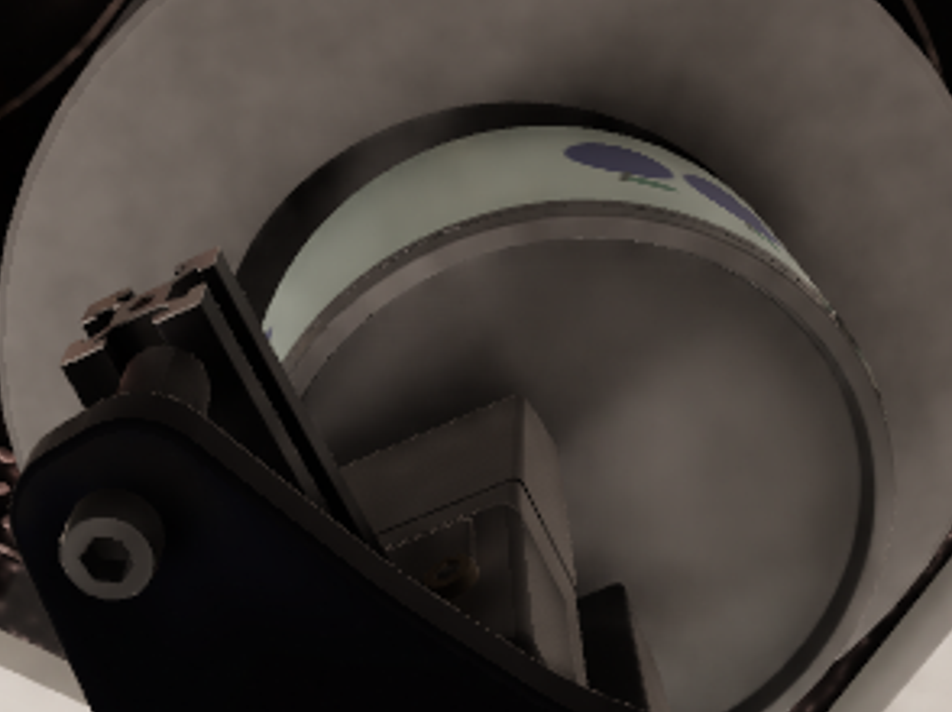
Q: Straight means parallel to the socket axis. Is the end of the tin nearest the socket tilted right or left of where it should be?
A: left

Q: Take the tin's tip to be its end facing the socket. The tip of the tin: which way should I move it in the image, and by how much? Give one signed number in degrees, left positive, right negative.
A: -3°

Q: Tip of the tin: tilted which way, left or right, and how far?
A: 3° to the left

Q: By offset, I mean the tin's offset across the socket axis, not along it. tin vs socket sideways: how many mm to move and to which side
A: 3.0 mm, left

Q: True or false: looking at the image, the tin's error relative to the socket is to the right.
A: True

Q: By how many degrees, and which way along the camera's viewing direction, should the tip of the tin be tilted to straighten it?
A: 4° toward the camera
